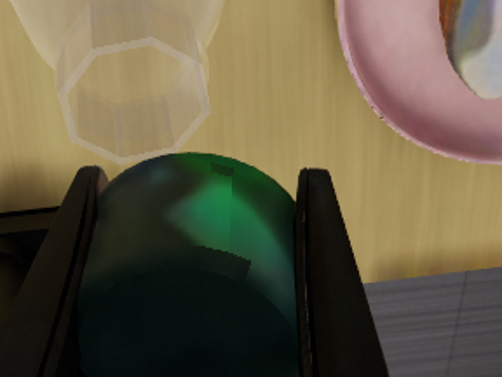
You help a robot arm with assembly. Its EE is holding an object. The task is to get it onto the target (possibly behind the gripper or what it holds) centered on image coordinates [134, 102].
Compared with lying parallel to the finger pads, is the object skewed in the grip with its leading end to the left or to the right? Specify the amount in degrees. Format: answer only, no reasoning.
1° left
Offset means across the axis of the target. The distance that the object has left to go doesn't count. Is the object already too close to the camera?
No
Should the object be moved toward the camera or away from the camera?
toward the camera
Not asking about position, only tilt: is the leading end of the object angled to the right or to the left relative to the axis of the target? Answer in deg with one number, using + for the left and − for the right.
-11
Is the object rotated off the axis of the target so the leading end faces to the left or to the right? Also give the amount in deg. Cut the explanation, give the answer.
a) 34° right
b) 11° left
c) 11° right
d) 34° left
c
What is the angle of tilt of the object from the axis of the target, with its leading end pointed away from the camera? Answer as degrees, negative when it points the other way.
4
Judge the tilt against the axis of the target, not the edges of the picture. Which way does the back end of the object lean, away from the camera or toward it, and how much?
Toward the camera, 4 degrees.
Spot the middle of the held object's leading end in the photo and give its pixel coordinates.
(196, 244)
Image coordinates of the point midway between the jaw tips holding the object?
(198, 196)
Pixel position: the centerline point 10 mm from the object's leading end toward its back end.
(192, 298)
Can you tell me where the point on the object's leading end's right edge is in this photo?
(309, 240)
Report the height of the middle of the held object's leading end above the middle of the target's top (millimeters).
22
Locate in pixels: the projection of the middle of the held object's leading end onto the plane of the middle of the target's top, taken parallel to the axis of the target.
(179, 145)
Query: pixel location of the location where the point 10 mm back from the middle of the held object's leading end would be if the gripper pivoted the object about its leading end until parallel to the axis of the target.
(207, 300)
